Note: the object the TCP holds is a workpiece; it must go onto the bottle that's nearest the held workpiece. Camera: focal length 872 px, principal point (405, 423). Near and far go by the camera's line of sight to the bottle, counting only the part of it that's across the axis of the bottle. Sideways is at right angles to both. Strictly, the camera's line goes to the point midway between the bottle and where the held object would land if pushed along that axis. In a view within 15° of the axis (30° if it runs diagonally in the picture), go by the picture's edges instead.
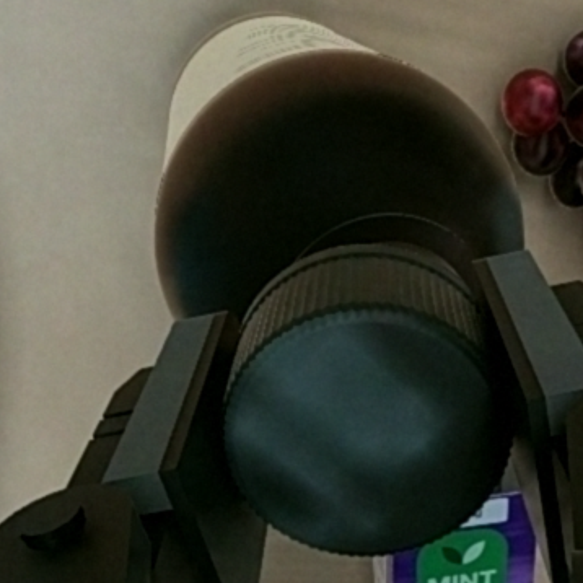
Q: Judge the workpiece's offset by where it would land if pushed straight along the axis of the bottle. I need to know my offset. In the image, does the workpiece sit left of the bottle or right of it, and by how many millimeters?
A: Left of it, 4.7 mm

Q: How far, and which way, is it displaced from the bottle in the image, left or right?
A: 4.7 mm left

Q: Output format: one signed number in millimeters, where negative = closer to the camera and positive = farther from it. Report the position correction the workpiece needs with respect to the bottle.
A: 5.7

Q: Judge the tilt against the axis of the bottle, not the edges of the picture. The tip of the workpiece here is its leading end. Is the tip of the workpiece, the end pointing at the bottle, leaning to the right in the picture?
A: Yes
